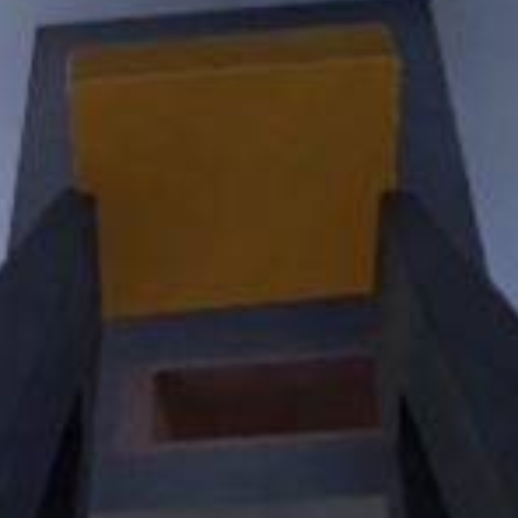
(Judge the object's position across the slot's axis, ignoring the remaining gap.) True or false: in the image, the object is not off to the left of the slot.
False
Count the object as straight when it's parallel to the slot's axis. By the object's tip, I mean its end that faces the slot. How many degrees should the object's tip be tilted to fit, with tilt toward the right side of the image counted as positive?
6°
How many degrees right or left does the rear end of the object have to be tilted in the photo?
6° left.
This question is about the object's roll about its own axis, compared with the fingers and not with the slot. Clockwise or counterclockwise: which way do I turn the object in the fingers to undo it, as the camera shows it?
clockwise
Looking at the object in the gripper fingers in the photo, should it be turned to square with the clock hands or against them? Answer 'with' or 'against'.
with
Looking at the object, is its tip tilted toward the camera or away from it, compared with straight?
toward
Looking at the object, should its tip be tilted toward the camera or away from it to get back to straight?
away
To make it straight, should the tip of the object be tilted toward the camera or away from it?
The tip should be tilted 9° away from the camera.
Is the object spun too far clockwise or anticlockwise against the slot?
anticlockwise
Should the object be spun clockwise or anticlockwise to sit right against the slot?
clockwise
